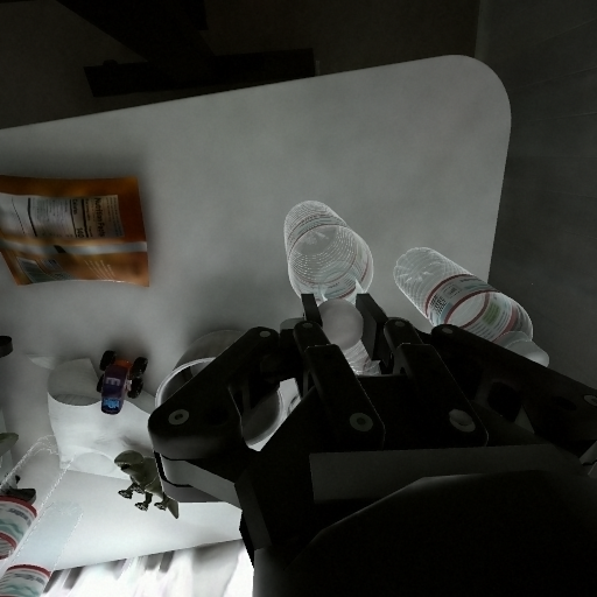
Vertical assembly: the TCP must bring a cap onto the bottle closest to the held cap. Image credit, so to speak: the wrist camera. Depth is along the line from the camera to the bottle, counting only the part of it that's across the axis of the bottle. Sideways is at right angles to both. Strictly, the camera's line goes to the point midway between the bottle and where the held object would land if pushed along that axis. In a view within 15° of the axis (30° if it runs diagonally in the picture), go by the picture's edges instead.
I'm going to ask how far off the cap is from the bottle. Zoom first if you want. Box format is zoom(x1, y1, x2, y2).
zoom(270, 260, 410, 400)
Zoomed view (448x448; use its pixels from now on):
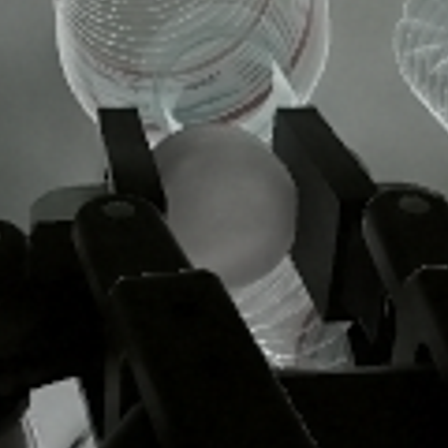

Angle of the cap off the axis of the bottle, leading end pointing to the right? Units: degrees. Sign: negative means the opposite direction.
-5

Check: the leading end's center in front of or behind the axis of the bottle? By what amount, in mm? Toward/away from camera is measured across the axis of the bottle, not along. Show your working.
Leading end at (208, 198), bottle at (222, 94)
Gap along the axis ≈ 25.7 mm
Pushed straight on, it lands at (184, 132)
Its miss has a component of 19.5 px away from the viewer
Scale that way ≈ 4.44 px/mm
Offset = 19.5 / 4.44 = 4.4 mm
Final answer: 4.4 mm behind

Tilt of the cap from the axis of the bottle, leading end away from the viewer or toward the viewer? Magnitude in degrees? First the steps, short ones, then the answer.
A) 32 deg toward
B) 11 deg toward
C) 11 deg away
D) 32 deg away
If it were straight, the cap would be seen about 33° from end-on
It's seen about 22° from end-on
Its tail end leans 33 - 22 = 11° toward the viewer, so its leading end points away from the viewer
Final answer: C

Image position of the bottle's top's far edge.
(246, 152)

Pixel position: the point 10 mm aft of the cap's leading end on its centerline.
(220, 217)

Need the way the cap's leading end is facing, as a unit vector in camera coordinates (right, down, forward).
[-0.07, -0.24, 0.97]

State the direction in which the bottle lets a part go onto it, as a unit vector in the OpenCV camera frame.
[-0.08, -0.44, 0.89]

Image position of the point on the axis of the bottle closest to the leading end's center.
(253, 157)

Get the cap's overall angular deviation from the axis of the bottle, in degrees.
12
